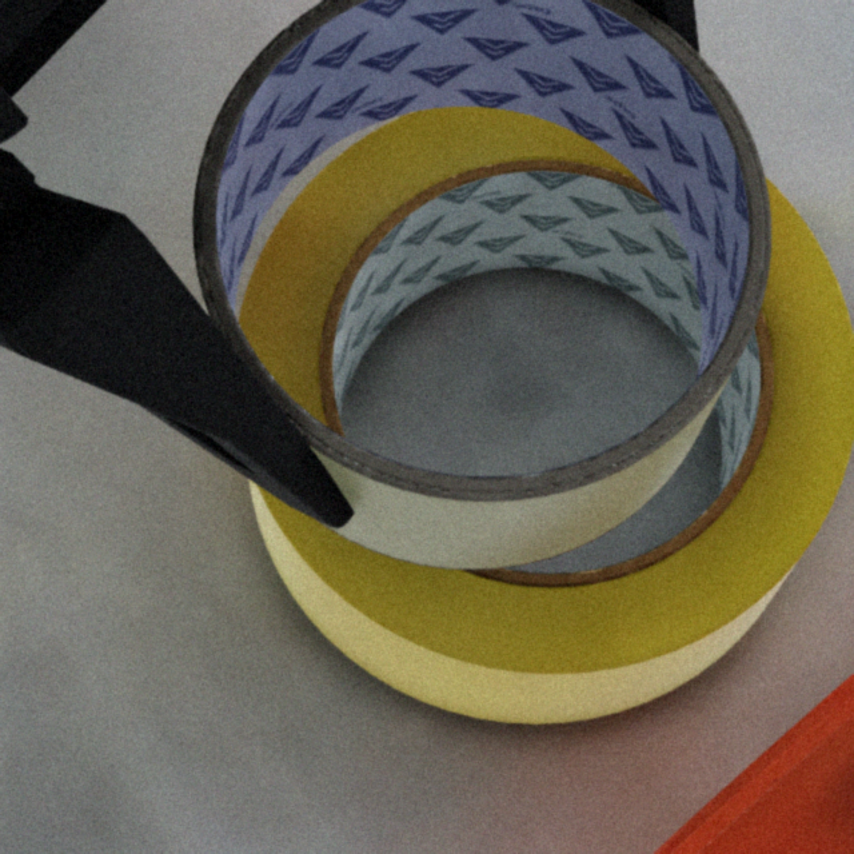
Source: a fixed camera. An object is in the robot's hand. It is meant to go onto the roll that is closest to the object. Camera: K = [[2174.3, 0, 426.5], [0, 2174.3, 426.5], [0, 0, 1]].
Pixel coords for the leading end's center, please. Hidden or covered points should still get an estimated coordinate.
[468, 321]
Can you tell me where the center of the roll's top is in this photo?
[546, 365]
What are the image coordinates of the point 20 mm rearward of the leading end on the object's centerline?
[474, 279]
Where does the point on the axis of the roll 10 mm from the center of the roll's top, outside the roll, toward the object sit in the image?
[551, 345]
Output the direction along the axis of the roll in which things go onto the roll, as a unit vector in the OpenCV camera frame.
[-0.02, 0.32, 0.95]
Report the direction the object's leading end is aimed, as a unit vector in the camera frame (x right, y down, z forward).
[-0.03, 0.28, 0.96]
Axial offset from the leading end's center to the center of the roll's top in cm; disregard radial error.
3.25 cm
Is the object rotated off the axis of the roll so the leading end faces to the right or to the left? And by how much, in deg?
0.8° left
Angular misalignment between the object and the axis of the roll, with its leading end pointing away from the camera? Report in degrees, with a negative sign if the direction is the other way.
2.5
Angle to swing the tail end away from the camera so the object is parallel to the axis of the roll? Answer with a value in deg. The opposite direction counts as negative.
2.5
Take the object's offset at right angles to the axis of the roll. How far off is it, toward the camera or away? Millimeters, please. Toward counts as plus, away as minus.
+7.1 mm
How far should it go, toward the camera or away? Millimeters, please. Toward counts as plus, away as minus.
-7.1 mm
